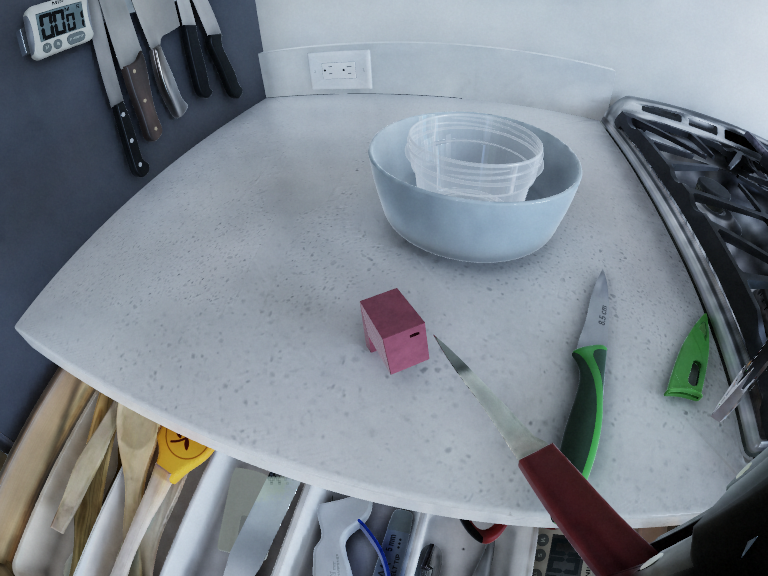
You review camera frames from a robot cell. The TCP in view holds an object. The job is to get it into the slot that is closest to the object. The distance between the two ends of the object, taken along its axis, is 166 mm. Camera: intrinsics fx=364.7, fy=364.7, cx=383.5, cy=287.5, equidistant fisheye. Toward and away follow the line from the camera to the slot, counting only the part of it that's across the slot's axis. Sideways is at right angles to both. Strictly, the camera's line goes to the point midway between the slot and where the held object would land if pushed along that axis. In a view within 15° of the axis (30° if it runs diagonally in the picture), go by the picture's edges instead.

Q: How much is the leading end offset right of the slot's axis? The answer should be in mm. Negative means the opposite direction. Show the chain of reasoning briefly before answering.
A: Leading end at [433, 334], slot at [414, 334]
Gap along the axis ≈ 7.1 mm
Pushed straight in, it lands at [426, 326]
Its miss has a component of 14.6 px right
Scale that way ≈ 2.05 px/mm
Offset = 14.6 / 2.05 = 7.1 mm
Final answer: 7.1
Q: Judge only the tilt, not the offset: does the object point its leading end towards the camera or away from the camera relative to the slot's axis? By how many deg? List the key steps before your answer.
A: If it were straight, the object would be seen about 47° from end-on
It's seen about 42° from end-on
Its back end leans 47 - 42 = 5° towards the camera, so its leading end points away from the camera
Final answer: 5 deg away
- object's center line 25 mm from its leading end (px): [458, 364]
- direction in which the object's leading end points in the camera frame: [-0.32, -0.41, 0.85]
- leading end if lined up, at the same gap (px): [420, 343]
